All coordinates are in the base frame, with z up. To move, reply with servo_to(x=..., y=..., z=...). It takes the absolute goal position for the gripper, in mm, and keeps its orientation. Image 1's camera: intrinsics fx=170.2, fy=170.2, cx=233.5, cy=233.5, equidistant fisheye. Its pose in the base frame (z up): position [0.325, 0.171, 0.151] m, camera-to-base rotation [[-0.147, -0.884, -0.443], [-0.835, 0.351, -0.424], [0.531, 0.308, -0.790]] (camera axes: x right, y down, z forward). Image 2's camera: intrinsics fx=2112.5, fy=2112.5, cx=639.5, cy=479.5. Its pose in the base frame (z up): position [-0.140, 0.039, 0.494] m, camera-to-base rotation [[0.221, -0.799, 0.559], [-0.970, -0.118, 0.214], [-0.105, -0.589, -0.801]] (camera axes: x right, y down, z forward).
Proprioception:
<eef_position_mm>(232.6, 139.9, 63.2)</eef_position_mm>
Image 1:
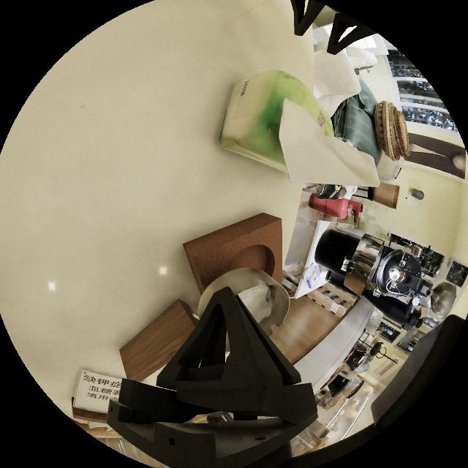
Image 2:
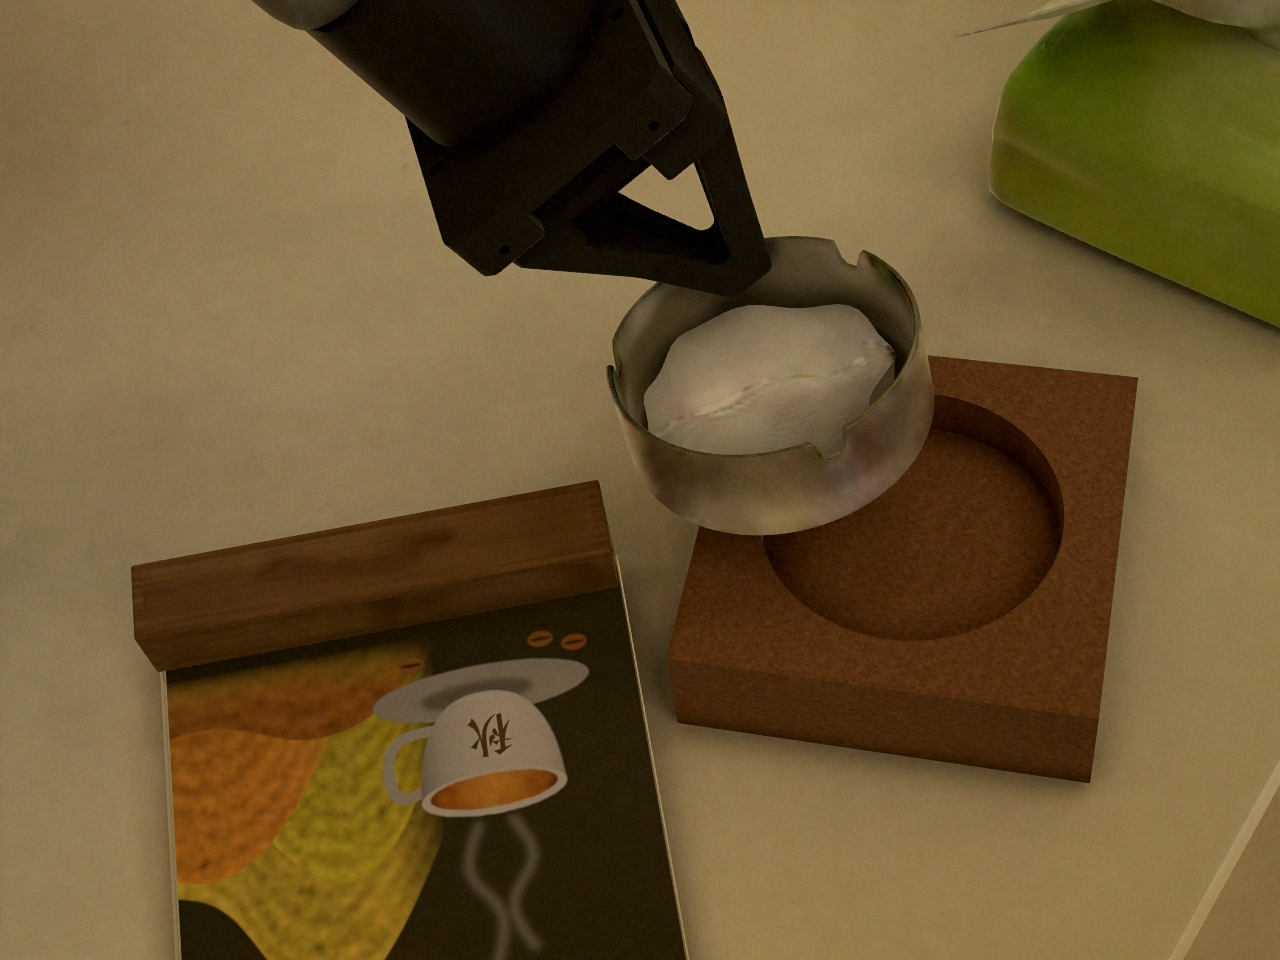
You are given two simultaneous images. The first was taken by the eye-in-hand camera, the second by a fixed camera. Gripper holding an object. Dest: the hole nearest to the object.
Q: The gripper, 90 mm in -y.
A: servo_to(x=232.6, y=49.9, z=63.2)
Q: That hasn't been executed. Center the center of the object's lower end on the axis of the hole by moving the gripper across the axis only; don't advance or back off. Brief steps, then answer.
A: Now at (232.6, 139.9, 63.2)
Move by (-4.0, -34.7, 0.0)
x: 232.6 - 4.0 = 228.6
y: 139.9 - 34.7 = 105.2
z: 63.2 + 0.0 = 63.2
Answer: servo_to(x=228.6, y=105.2, z=63.2)
